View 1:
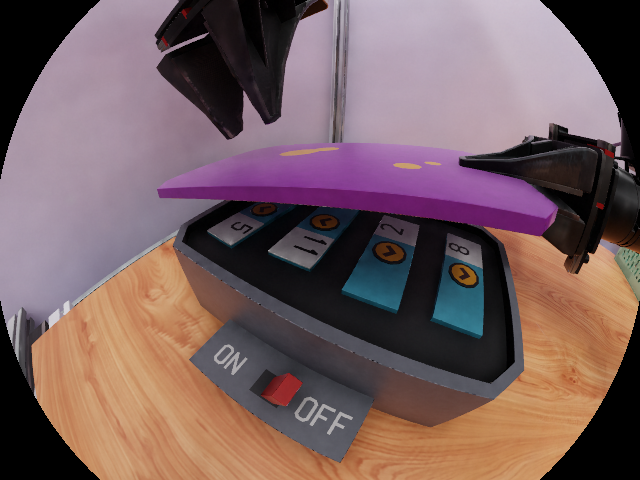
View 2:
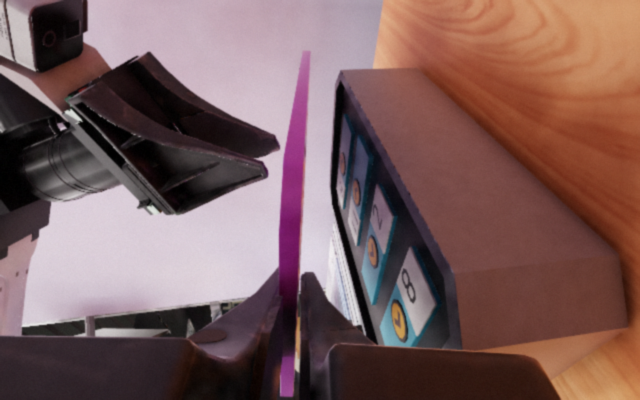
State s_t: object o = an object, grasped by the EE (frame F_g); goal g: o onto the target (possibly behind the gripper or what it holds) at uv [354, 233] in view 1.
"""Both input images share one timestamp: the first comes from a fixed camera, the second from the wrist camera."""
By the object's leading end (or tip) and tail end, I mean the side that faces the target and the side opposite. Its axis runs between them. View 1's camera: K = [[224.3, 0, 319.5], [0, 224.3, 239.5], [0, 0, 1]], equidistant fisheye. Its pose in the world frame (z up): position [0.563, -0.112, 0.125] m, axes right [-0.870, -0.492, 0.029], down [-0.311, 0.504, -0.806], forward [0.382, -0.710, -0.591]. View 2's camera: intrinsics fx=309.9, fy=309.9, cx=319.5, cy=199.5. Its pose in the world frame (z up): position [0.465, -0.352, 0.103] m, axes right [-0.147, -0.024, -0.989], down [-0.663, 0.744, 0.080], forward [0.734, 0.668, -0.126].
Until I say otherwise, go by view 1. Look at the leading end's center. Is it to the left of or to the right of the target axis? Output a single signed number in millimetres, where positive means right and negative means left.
-13.0
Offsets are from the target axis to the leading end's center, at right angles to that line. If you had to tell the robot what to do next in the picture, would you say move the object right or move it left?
I'd say move it right.
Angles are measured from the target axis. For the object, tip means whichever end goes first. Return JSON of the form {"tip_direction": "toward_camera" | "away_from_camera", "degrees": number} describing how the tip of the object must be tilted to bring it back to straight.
{"tip_direction": "away_from_camera", "degrees": 5}
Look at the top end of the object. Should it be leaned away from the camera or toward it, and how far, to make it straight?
Toward the camera, 5 degrees
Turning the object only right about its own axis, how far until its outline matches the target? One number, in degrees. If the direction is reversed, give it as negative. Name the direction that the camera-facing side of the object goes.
-7
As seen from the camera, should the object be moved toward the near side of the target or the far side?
near
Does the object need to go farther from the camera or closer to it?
Closer to the camera, by 21.3 mm.
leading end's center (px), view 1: (338, 163)
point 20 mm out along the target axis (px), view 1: (358, 201)
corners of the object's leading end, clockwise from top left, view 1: (149, 198), (265, 152), (481, 161), (574, 244)
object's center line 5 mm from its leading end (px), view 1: (337, 155)
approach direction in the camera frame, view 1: [-0.03, 0.81, 0.59]
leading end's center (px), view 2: (303, 188)
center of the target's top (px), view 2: (359, 222)
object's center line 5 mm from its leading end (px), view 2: (296, 187)
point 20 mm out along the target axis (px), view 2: (328, 225)
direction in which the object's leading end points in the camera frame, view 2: [1.00, 0.05, 0.05]
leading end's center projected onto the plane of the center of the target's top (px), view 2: (354, 184)
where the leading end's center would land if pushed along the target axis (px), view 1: (334, 213)
